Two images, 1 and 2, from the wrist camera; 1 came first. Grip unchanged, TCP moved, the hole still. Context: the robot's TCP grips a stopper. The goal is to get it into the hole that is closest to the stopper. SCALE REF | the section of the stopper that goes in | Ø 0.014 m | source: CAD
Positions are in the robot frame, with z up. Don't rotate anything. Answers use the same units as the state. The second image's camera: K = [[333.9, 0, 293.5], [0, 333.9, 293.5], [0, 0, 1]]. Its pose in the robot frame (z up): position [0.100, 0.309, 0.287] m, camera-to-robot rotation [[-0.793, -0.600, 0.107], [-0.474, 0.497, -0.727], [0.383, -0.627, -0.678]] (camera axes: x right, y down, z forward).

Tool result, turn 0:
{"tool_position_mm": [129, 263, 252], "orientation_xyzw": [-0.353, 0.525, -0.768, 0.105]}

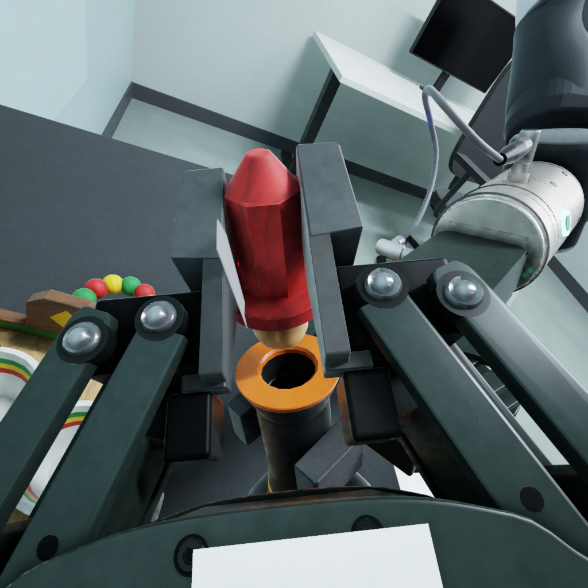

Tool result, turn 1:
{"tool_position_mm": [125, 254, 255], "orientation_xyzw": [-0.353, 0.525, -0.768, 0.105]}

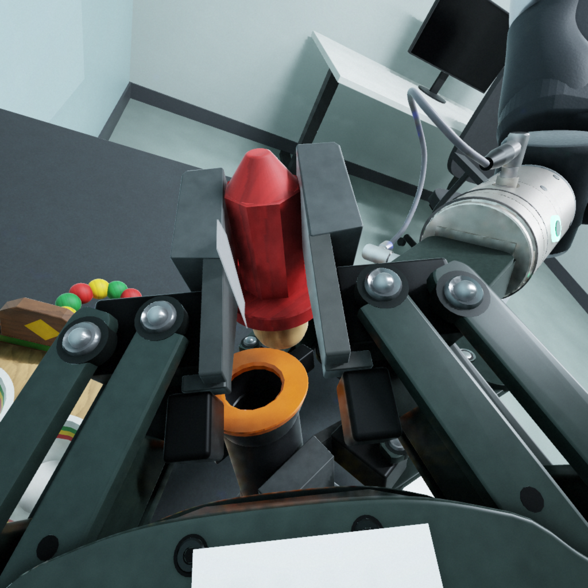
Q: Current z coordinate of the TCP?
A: 255 mm
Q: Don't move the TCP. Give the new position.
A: [125, 254, 255]
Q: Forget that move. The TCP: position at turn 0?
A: [129, 263, 252]
